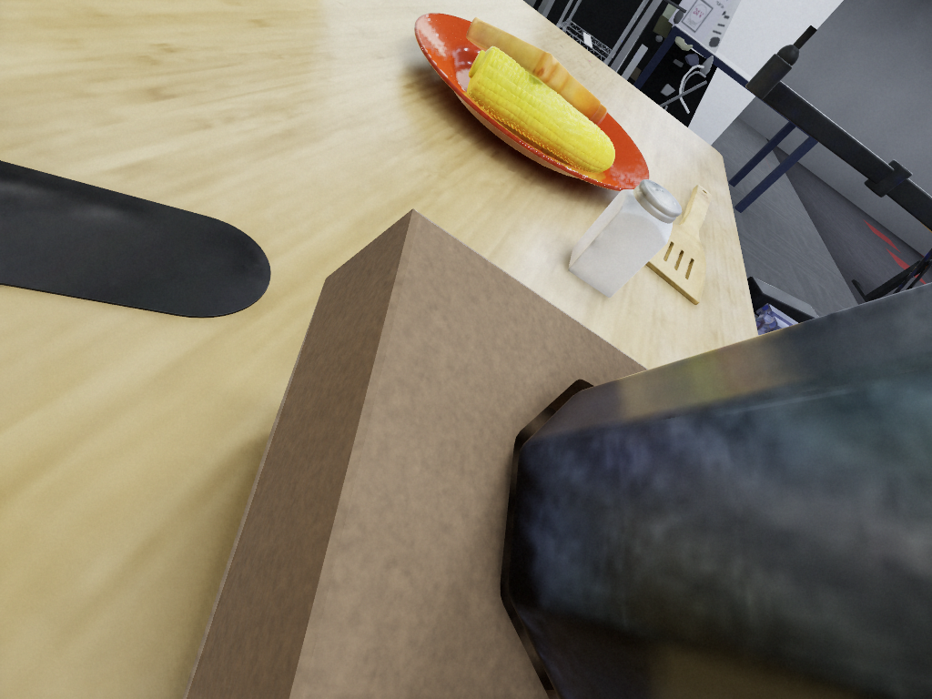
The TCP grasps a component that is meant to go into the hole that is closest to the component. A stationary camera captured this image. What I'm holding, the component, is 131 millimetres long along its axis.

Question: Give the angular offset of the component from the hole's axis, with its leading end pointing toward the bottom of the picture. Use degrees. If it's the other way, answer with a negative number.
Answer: 1

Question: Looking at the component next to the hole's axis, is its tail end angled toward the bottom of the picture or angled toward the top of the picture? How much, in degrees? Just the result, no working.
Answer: 1 degree up

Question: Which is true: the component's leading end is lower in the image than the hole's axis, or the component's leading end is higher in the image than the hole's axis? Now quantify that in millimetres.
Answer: 0.5 mm lower

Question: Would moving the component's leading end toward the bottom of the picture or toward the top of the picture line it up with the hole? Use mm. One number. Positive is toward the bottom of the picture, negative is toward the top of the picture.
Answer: -0.5

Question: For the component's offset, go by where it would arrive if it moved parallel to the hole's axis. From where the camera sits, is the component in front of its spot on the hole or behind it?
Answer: in front

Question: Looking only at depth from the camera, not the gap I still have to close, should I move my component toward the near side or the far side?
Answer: Toward the far side.

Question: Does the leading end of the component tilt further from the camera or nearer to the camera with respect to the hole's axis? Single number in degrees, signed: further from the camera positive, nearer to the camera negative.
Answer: -1

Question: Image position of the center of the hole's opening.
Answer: [611, 537]

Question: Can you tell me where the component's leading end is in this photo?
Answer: [603, 539]

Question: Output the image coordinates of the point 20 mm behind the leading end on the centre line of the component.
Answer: [720, 547]

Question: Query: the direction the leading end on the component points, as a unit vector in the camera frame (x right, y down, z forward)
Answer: [-0.67, 0.24, 0.70]

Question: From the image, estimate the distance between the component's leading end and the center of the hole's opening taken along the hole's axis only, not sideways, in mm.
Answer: 1.6

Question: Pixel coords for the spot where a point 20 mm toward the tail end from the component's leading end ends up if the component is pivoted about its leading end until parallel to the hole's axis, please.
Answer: [719, 549]

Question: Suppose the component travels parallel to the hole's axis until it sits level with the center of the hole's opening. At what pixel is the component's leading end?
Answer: [596, 539]
